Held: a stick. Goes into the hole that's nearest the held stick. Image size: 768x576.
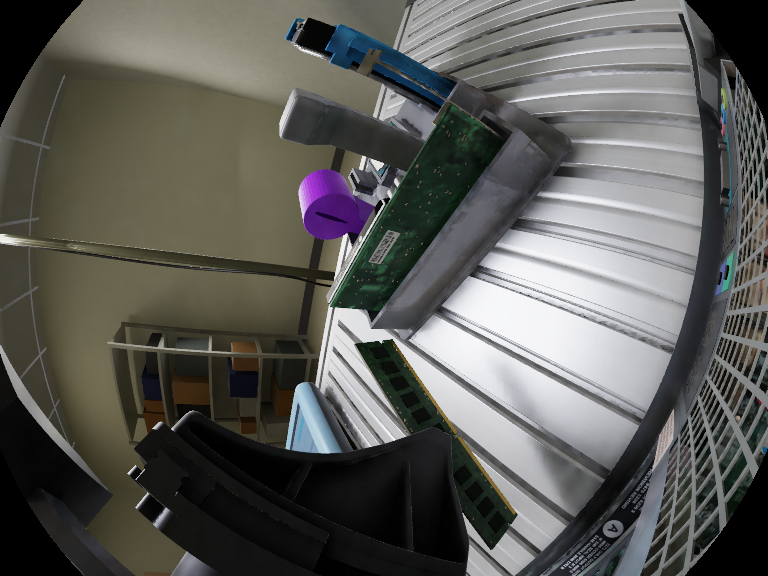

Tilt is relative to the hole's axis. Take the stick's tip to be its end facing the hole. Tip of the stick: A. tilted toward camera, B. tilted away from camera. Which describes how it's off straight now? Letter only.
A
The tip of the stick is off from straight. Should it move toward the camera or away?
away
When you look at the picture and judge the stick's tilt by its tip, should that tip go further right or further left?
The tip should go further right.
